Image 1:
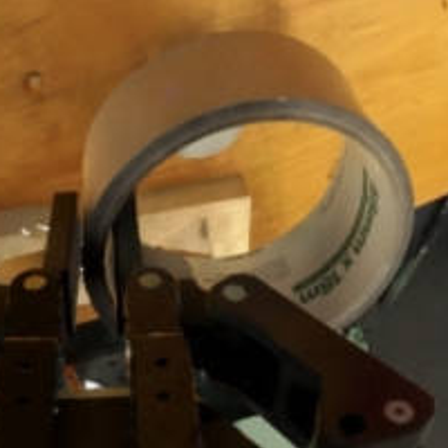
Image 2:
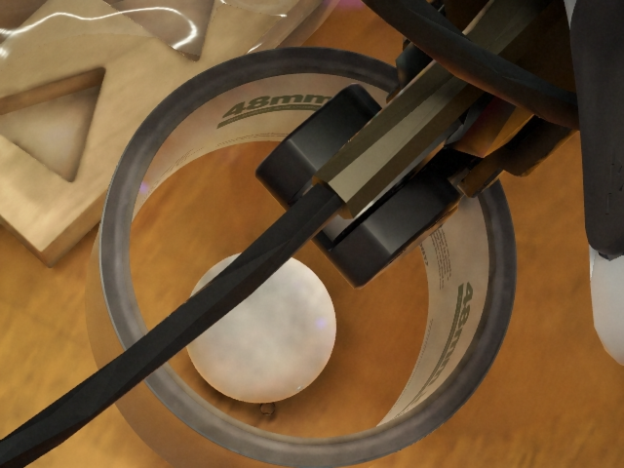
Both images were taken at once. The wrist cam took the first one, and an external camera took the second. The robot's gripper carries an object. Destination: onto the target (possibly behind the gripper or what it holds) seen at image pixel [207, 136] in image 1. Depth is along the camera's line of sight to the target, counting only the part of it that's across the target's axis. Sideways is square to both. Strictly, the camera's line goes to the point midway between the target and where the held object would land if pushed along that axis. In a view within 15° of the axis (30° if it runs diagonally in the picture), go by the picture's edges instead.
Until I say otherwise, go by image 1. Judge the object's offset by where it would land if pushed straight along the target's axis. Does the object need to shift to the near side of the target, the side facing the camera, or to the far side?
far
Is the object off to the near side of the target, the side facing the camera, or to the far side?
near
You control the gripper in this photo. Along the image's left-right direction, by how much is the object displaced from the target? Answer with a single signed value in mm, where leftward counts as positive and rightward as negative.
-3.2 mm
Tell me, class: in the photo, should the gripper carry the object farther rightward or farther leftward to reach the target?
It should carry it farther leftward.
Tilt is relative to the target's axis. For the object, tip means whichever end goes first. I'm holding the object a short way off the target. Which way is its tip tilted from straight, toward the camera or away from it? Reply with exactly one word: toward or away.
away
